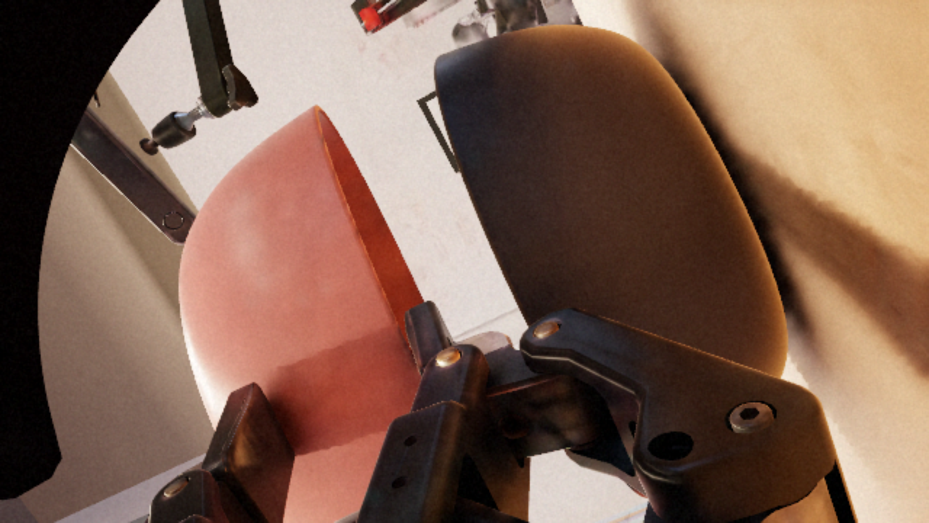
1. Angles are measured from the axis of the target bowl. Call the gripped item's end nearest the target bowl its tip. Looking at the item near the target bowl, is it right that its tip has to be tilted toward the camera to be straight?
Yes

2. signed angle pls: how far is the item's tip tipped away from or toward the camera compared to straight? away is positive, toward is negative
+16°

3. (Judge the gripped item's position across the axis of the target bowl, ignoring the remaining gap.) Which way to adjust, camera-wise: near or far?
Far.

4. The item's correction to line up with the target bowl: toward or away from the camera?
Away

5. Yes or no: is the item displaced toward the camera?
Yes
